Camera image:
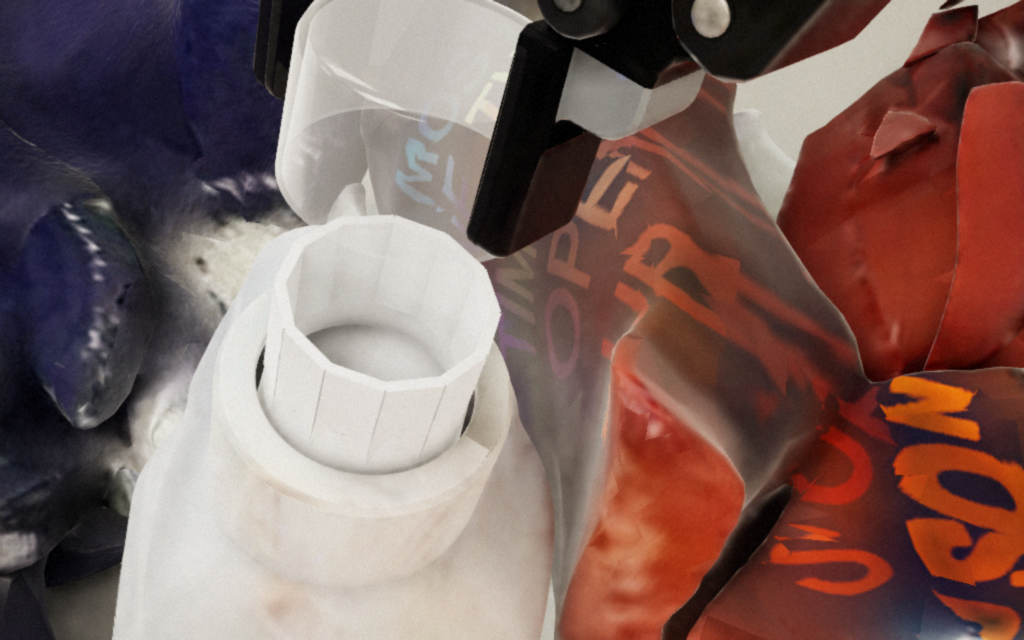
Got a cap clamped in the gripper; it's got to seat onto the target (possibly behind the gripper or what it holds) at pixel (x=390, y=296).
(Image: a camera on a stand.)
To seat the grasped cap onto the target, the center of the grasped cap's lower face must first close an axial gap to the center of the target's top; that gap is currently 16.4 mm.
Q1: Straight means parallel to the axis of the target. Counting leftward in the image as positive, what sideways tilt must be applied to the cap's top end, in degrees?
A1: -2°
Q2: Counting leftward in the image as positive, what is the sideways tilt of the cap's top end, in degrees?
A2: 2°
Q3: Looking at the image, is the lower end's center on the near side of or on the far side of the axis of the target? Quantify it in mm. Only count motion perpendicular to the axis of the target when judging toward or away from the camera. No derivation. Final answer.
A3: Far side, 12.5 mm
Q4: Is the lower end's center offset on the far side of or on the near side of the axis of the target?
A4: Far side
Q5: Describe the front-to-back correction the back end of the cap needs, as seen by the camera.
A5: Leaning toward the camera
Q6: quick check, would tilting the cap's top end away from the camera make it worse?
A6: yes
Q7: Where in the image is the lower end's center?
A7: [411, 180]
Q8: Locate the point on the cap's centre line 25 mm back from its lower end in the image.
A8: [438, 49]
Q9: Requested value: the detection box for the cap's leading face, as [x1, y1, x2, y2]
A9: [275, 106, 541, 268]
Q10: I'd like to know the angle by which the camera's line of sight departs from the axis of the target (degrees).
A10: 40°
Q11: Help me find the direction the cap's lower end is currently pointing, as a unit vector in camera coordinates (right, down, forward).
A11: [-0.23, 0.72, 0.65]
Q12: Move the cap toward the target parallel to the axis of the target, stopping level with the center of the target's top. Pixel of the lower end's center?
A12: [395, 244]
